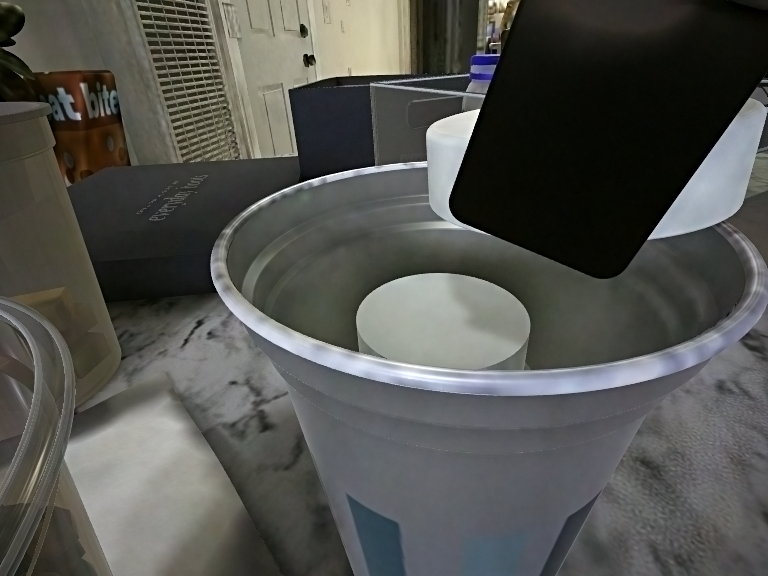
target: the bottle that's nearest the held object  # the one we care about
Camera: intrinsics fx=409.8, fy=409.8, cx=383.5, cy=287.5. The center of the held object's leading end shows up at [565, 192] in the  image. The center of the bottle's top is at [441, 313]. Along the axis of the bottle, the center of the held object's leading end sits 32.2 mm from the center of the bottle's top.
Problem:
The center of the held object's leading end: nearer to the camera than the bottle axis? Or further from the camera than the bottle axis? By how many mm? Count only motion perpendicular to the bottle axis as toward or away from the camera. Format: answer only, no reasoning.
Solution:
6 mm nearer
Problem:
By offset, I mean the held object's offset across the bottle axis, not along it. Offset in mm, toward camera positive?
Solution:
6 mm
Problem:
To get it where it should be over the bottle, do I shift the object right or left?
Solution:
left
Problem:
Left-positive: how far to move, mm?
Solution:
22 mm
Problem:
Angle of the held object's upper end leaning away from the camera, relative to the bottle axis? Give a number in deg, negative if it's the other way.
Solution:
+1
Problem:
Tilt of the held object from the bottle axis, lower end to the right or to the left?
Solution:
Right
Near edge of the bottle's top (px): [425, 370]
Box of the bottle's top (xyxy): [355, 272, 530, 370]
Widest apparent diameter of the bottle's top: 175 px
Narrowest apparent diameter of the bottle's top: 97 px
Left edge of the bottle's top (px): [359, 304]
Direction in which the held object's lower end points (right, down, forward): [0.12, 0.87, 0.47]
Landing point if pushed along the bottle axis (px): [539, 341]
